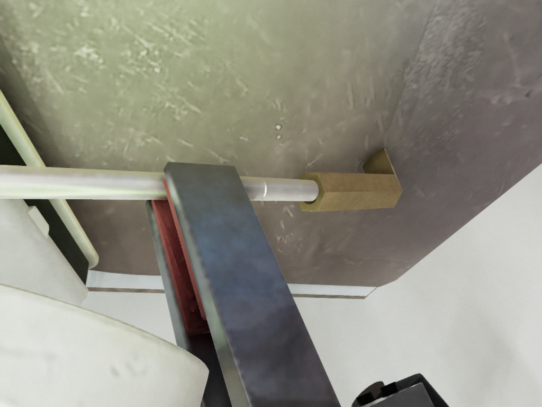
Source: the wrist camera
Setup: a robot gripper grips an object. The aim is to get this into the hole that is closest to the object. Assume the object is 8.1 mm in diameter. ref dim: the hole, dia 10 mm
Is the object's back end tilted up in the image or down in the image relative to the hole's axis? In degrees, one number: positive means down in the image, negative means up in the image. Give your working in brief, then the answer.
Leading end at (312, 190)
50 mm back along its center line: (193, 187)
If it were straight, that would be at (195, 191)
The difference has a component of 4.7 px up in the image
At about 3.26 px/mm, that's 4.7 / 3.26 = 1.4 mm
Its back end leans asin(1.4 / 50) = 2° that way, so its leading end points down in the image
Answer: -2
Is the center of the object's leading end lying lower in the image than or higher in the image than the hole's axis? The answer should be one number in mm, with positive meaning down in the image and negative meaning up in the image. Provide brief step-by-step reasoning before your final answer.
Leading end at (312, 190), hole at (309, 191)
Gap along the axis ≈ 4.2 mm
Pushed straight in, it lands at (320, 190)
Its miss has a component of 1.1 px up in the image
Scale that way ≈ 2.55 px/mm
Offset = 1.1 / 2.55 = 0.4 mm
Answer: -0.4
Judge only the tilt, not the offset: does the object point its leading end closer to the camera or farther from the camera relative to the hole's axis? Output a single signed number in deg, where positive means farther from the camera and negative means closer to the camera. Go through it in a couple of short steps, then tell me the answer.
Leading end at (312, 190)
50 mm back along its center line: (193, 187)
If it were straight, that would be at (195, 191)
The difference has a component of 1.7 px farther from the camera
At about 1.58 px/mm, that's 1.7 / 1.58 = 1.1 mm
Its back end leans asin(1.1 / 50) = 1° that way, so its leading end points closer to the camera
Answer: -1
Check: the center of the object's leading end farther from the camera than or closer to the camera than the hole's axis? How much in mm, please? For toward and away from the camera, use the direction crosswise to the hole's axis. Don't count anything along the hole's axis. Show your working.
Leading end at (312, 190), hole at (309, 191)
Gap along the axis ≈ 4.2 mm
Pushed straight in, it lands at (320, 190)
Its miss has a component of 11.3 px closer to the camera
Scale that way ≈ 1.8 px/mm
Offset = 11.3 / 1.8 = 6.3 mm
Answer: 6.3 mm closer
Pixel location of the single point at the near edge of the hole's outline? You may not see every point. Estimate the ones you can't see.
(318, 191)
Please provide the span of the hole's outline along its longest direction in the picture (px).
25
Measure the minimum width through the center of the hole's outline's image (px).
17
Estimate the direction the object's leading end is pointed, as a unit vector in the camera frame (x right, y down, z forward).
[0.79, 0.00, 0.61]
